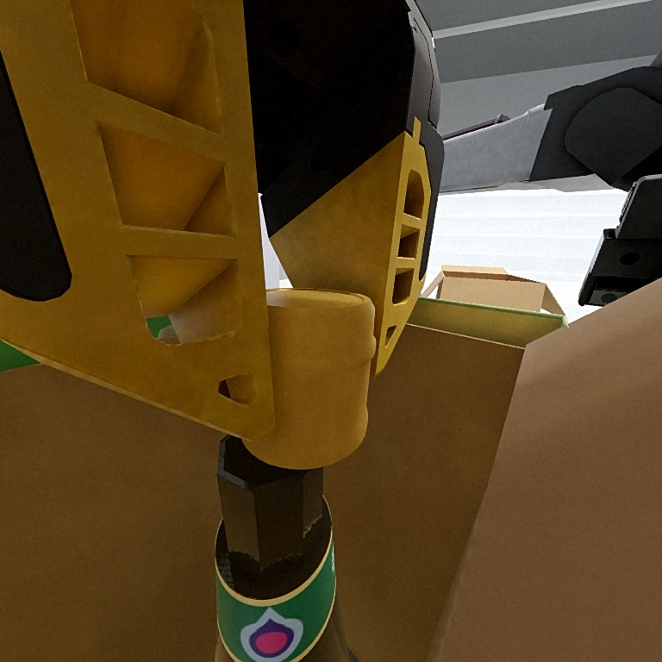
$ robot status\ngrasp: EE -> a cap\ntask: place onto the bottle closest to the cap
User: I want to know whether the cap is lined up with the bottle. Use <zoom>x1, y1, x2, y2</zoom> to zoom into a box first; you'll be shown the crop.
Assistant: <zoom>100, 270, 470, 640</zoom>
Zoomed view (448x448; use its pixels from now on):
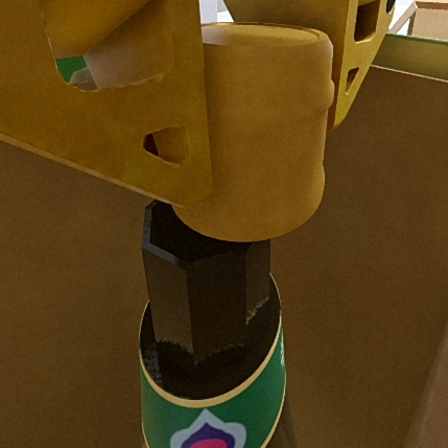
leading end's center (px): [248, 180]
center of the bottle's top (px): [207, 209]
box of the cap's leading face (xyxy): [169, 142, 323, 242]
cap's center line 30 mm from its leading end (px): [250, 50]
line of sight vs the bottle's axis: 48°
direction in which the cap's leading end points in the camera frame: [-0.04, 0.96, 0.29]
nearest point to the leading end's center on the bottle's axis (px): [206, 187]
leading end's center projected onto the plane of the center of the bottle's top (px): [248, 202]
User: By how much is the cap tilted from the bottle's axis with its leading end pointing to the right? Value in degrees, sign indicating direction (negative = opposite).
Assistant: -1
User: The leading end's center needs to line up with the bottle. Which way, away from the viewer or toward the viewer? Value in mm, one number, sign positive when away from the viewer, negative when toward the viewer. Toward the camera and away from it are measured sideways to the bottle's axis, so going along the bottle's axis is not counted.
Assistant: -1.1
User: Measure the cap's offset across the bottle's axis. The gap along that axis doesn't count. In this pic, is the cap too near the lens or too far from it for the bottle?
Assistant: Too far
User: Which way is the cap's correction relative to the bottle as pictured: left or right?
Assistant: Left
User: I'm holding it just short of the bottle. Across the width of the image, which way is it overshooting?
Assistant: To the right.
